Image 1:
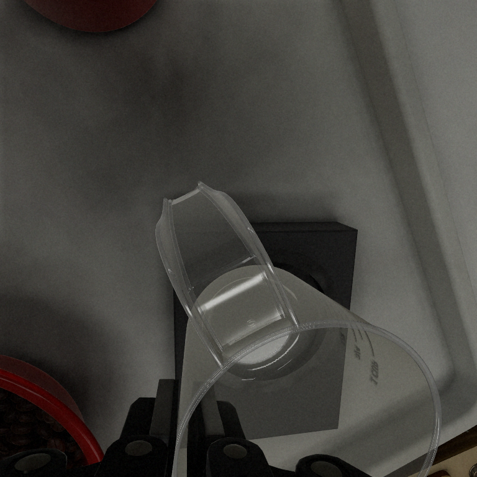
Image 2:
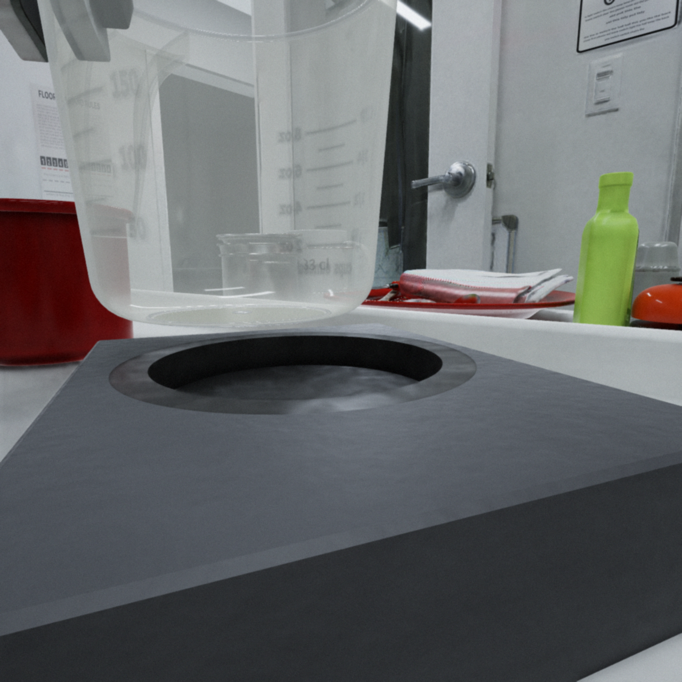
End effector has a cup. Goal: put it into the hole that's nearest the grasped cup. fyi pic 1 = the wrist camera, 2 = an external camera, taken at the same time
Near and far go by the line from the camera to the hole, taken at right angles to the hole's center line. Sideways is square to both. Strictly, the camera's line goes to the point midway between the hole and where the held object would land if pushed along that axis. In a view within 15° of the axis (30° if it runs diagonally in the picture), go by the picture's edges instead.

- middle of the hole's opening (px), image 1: (268, 323)
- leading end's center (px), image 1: (250, 322)
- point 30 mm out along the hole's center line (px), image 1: (285, 352)
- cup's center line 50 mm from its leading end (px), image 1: (279, 379)
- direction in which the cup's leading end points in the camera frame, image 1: [-0.18, -0.21, 0.96]
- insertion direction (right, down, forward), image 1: [-0.18, -0.22, 0.96]
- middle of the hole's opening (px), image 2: (299, 357)
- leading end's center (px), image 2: (242, 316)
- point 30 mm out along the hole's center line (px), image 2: (296, 240)
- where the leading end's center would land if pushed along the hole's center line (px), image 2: (244, 356)
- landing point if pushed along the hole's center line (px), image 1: (246, 313)
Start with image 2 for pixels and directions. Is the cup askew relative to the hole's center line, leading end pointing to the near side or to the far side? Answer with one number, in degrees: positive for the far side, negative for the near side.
-1
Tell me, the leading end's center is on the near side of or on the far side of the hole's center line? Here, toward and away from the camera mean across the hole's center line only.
far side
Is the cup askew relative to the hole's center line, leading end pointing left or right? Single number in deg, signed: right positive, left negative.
0
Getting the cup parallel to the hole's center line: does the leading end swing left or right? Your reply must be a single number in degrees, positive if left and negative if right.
0
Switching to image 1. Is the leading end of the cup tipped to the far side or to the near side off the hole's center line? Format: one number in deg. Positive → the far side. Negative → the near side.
1
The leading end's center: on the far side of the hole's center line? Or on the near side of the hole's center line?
near side
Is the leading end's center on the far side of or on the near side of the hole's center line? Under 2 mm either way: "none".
near side
